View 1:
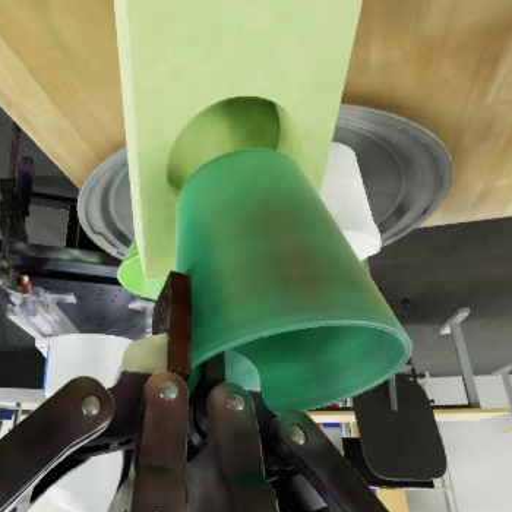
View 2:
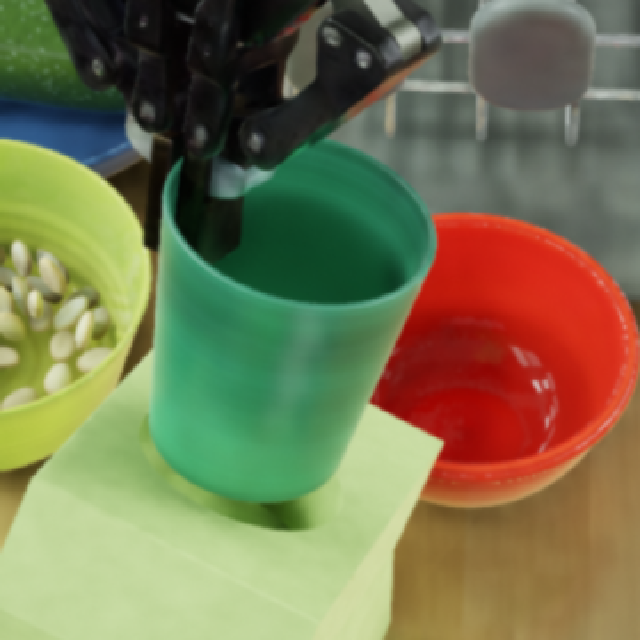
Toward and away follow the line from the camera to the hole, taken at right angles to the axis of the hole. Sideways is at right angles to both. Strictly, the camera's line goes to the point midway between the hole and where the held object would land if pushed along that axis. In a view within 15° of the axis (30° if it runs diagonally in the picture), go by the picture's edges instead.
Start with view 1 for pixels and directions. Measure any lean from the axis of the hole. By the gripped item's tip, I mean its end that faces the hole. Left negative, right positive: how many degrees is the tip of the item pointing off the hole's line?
12°
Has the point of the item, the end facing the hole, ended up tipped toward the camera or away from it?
Toward the camera
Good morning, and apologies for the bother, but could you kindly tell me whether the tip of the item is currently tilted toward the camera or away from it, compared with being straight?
Toward
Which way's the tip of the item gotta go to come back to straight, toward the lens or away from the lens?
Away
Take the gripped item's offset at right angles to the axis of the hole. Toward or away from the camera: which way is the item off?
Away from the camera
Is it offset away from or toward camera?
Away
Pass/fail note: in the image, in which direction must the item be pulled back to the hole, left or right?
Right
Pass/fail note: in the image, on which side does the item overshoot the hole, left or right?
Left
